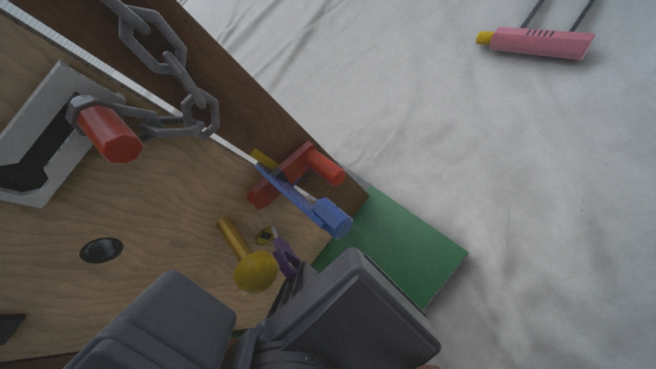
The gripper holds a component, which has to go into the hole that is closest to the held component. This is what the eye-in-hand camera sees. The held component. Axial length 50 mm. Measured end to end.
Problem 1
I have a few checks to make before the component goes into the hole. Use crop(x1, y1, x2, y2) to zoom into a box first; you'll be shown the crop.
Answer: crop(230, 180, 330, 280)
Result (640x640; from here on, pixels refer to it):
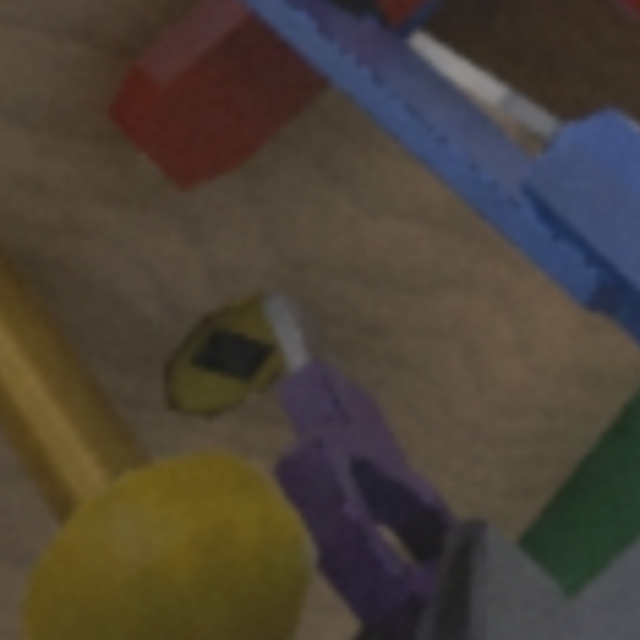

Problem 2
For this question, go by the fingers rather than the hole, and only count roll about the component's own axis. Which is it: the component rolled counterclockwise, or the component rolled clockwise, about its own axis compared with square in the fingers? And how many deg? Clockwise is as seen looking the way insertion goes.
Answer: Unclear from this view: somewhere between 36.0° clockwise and 5.0° clockwise. A closer look or another angle would help.

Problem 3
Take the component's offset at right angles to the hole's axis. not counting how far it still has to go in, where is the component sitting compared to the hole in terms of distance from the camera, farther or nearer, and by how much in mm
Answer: nearer, 6.0 mm

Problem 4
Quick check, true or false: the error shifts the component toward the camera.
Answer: True

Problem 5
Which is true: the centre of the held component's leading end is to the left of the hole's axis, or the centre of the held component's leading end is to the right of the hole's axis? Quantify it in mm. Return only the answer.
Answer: Right, 9.1 mm

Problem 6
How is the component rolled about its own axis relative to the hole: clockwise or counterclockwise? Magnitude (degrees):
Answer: Can't tell exactly from this view: somewhere between 19.0° clockwise and 12.0° counterclockwise. I'd look again from closer, or from another side.
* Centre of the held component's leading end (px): [284, 301]
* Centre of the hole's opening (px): [233, 356]
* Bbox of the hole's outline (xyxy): [193, 331, 270, 377]
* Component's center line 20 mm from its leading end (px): [340, 422]
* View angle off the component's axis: 51.0°
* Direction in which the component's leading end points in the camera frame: [-0.47, -0.60, 0.65]
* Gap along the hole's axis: 3.0 mm
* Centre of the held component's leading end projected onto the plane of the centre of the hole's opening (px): [272, 287]
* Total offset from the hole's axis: 10.9 mm
